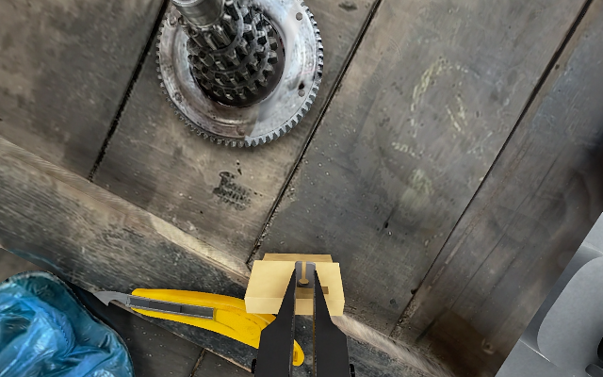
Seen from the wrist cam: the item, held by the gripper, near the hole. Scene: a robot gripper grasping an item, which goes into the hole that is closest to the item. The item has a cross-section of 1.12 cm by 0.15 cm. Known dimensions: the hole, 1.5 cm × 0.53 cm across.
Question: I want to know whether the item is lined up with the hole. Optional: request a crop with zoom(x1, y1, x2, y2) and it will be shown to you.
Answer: zoom(250, 230, 350, 330)
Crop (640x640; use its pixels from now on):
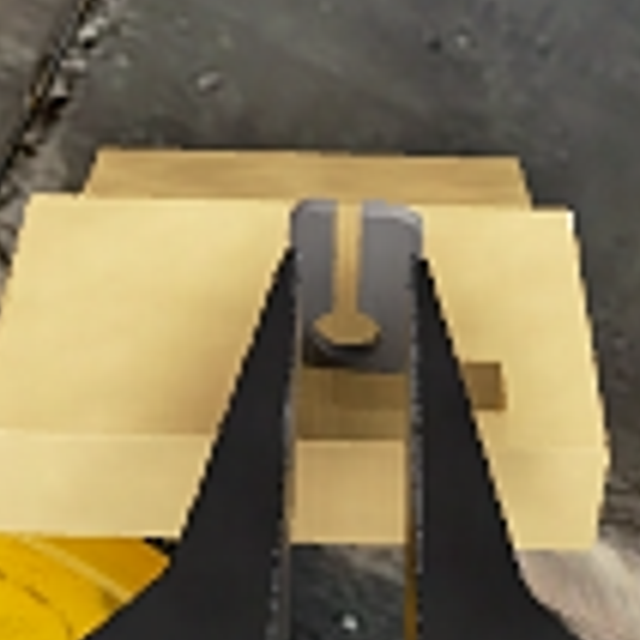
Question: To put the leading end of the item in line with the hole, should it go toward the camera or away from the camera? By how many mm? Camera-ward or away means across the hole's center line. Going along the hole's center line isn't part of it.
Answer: Toward, 0.4 mm
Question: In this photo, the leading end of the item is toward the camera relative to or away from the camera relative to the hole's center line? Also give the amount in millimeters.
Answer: Away, 0.4 mm
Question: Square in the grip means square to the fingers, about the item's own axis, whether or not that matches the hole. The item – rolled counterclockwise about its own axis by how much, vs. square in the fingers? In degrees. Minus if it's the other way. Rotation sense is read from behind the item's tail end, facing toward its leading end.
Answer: -3.0
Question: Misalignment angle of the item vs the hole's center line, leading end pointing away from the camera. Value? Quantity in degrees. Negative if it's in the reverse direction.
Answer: +0.4
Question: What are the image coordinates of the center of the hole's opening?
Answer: (418, 383)
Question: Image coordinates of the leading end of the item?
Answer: (354, 365)
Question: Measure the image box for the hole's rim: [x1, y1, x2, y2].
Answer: [331, 355, 506, 413]
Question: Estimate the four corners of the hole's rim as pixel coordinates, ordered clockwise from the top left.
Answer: (332, 355), (502, 360), (506, 413), (331, 407)
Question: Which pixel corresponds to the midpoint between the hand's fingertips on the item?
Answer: (355, 244)
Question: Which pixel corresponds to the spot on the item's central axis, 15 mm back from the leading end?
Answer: (355, 242)
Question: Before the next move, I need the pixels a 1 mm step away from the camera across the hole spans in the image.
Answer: 9.8
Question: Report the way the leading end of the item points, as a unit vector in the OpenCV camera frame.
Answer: [0.00, 0.88, 0.48]
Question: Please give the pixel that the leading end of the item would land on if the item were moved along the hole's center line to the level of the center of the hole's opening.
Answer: (353, 375)
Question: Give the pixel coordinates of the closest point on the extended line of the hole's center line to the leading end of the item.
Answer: (418, 374)
